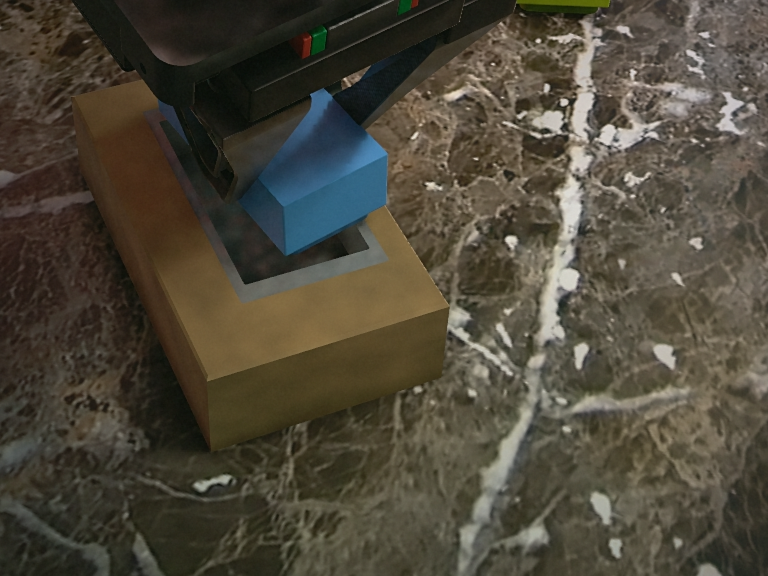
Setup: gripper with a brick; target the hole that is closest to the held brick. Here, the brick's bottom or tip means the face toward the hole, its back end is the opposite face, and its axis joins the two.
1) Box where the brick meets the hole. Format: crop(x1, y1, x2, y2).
crop(120, 0, 530, 410)
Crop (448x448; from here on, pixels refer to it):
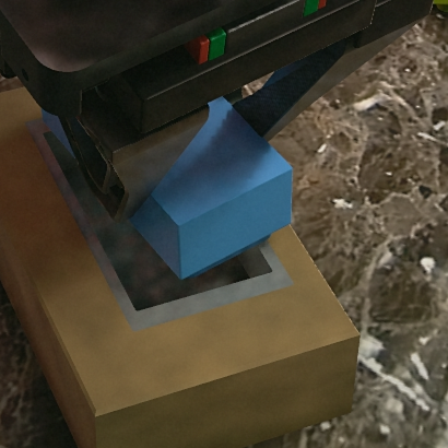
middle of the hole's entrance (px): (153, 200)
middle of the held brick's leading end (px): (164, 184)
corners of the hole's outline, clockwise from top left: (42, 133), (169, 101), (273, 271), (136, 311)
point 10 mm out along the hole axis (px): (153, 169)
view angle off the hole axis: 47°
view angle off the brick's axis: 44°
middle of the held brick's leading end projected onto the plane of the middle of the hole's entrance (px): (164, 190)

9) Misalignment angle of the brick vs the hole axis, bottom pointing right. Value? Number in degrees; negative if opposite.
2

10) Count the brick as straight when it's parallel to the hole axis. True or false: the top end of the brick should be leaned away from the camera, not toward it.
True

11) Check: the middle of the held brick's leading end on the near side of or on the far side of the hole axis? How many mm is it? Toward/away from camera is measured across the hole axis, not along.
far side, 3.5 mm

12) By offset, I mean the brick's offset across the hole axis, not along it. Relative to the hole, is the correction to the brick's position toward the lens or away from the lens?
Toward the lens

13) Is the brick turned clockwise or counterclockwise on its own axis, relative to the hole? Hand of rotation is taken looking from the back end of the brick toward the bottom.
counterclockwise

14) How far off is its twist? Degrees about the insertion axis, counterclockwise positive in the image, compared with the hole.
+11

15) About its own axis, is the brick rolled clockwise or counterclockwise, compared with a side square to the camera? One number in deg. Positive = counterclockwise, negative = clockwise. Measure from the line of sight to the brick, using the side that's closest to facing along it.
30
